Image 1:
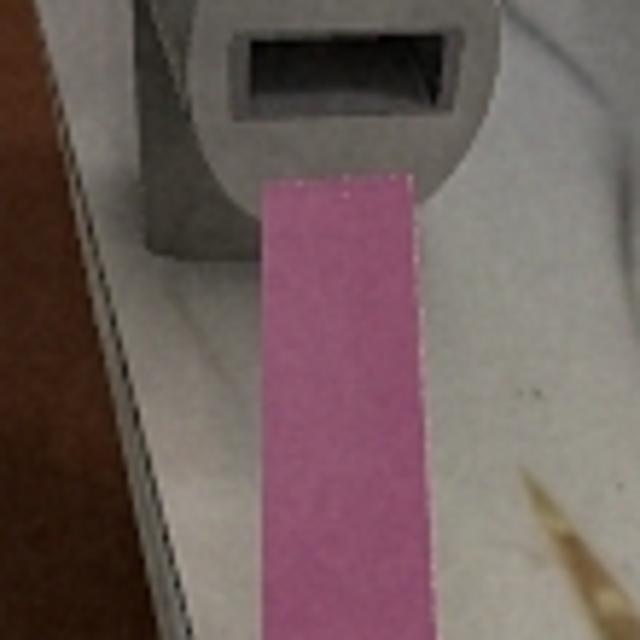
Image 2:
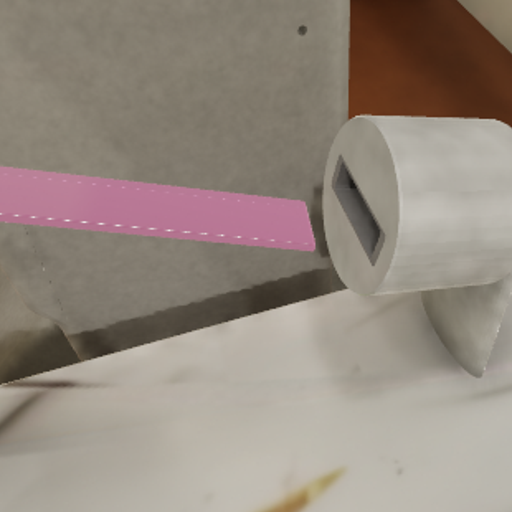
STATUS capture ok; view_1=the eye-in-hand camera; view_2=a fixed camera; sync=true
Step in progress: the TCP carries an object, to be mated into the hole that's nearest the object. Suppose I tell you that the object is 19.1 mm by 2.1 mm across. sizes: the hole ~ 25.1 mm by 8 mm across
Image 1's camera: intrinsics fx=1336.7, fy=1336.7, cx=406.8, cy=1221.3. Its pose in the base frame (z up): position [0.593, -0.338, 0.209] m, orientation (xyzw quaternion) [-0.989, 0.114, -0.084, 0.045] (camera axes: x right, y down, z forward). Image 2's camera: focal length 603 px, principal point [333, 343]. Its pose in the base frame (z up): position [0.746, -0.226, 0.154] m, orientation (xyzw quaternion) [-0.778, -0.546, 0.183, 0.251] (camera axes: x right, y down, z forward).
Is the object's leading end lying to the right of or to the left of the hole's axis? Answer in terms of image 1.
left
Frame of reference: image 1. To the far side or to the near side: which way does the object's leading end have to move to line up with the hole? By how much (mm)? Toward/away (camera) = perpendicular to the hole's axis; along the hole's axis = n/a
near side, 5.1 mm
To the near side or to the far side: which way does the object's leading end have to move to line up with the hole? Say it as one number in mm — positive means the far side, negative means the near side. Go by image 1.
-5.1
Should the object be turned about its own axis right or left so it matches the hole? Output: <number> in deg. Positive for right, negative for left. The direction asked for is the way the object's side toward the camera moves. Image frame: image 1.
8
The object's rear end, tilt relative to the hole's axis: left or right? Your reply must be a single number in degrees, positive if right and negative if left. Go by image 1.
-12
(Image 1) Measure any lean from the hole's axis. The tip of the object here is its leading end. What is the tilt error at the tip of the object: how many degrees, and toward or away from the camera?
5° away from the camera
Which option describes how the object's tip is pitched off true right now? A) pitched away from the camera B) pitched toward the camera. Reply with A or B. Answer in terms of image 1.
A
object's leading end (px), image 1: [337, 184]
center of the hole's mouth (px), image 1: [346, 74]
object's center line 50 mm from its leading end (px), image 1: [345, 479]
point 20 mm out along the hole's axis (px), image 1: [388, 181]
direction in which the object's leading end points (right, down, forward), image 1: [-0.04, -0.94, 0.34]
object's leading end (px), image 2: [310, 225]
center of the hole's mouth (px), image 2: [356, 208]
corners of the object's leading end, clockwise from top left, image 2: [306, 200], [316, 244], [314, 252], [305, 208]
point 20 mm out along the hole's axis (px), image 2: [274, 211]
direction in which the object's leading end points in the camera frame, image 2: [0.97, 0.06, 0.24]
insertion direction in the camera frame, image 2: [0.91, -0.12, 0.39]
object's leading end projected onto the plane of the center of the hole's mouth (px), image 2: [344, 223]
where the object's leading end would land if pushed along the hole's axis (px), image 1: [320, 139]
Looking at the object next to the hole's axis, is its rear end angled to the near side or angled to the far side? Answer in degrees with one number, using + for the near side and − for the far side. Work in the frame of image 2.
-11
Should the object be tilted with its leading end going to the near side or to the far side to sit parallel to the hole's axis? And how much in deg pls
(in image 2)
far side, 11°
